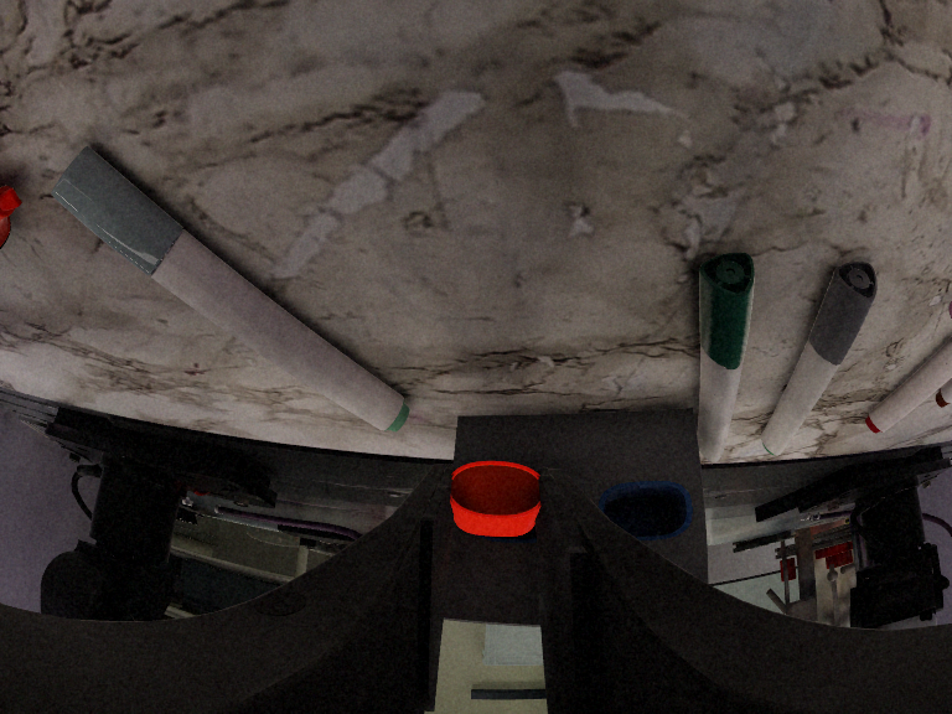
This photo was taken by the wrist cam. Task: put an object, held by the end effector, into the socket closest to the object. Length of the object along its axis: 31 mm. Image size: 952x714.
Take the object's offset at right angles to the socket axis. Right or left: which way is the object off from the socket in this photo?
It's off to the left.
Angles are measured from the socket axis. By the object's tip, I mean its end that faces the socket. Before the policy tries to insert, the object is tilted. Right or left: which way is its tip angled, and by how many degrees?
Left, 10 degrees
